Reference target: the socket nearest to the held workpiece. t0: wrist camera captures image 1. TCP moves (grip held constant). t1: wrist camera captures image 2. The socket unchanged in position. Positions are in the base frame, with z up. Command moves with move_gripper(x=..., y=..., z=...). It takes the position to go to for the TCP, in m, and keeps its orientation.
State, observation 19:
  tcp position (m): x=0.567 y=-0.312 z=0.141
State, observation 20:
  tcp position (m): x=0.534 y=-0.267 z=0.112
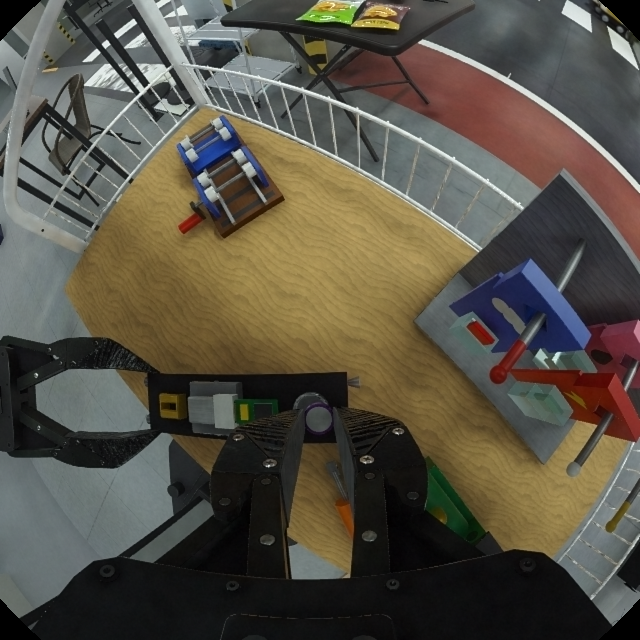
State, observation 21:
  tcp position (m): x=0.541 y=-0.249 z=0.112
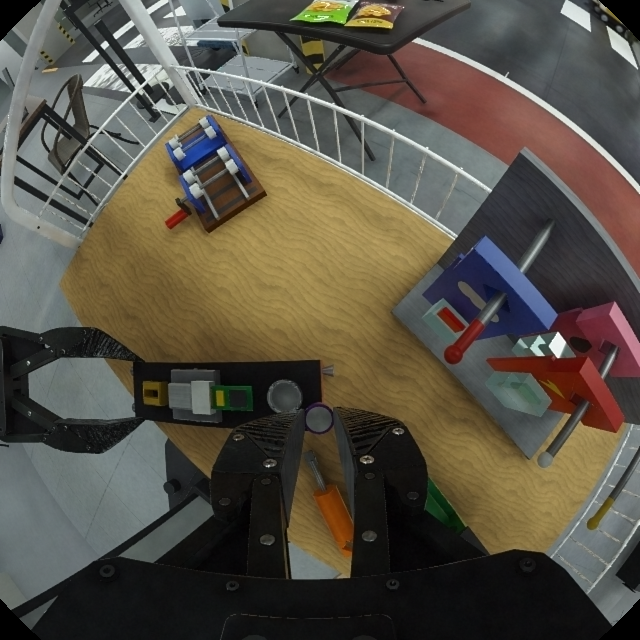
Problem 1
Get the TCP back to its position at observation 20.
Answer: move_gripper(x=0.534, y=-0.267, z=0.112)
